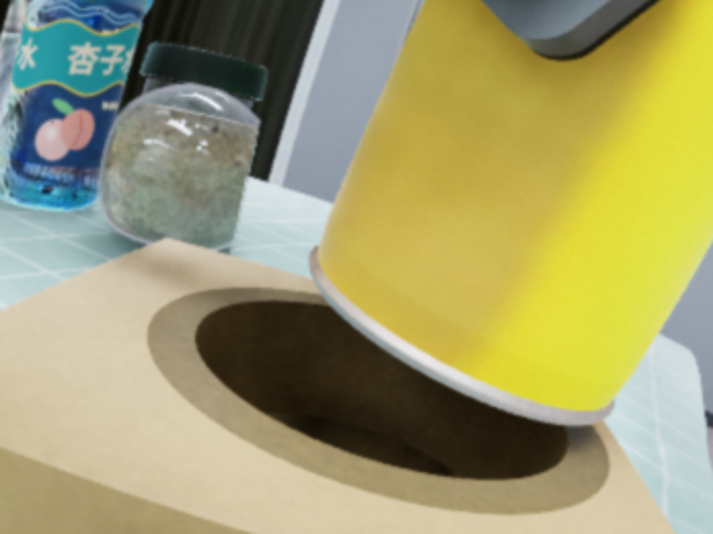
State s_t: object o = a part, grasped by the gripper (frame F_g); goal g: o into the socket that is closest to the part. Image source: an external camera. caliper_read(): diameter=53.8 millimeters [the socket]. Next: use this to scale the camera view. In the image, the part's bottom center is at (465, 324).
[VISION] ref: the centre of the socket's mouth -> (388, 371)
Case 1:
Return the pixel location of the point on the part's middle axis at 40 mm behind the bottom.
(590, 82)
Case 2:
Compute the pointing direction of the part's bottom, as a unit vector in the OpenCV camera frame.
[-0.41, 0.80, 0.44]
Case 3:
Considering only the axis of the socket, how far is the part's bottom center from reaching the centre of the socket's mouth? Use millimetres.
7.8 mm
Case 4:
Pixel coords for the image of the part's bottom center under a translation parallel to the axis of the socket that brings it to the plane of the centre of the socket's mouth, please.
(448, 371)
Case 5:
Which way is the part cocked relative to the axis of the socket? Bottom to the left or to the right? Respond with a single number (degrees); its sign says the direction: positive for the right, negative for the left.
-7
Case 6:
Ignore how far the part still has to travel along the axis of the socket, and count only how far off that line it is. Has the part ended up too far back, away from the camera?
Yes
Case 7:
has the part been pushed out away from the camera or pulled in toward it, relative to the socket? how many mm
pushed out away from the camera, 9.2 mm
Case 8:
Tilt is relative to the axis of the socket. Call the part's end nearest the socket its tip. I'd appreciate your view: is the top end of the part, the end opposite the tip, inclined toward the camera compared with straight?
Yes
